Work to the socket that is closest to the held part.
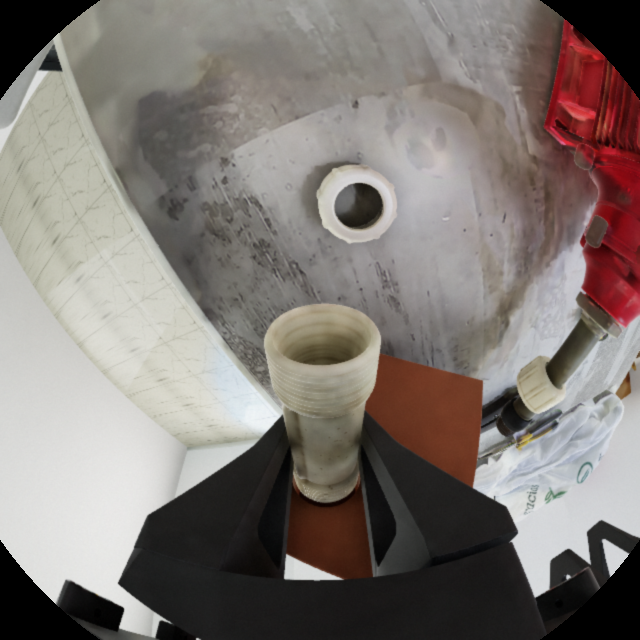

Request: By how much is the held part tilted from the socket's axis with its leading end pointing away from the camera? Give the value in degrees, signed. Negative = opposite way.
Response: -3
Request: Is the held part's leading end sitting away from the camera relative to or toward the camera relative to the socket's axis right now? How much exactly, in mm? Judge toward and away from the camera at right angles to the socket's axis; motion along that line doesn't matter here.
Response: toward, 0.1 mm
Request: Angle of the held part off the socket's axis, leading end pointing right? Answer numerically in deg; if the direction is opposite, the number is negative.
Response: -1
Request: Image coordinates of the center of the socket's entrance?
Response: (326, 475)
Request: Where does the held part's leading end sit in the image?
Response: (326, 475)
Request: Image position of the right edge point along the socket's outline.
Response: (360, 472)
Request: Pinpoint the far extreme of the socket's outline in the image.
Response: (324, 446)
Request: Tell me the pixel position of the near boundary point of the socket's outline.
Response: (328, 507)
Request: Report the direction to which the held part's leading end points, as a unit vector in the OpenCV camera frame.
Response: [0.03, 0.84, 0.54]
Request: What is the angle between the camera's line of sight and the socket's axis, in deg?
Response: 21°
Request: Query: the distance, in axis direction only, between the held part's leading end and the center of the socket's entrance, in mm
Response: 1.0 mm
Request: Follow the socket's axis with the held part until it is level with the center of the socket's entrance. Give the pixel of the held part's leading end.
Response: (326, 476)
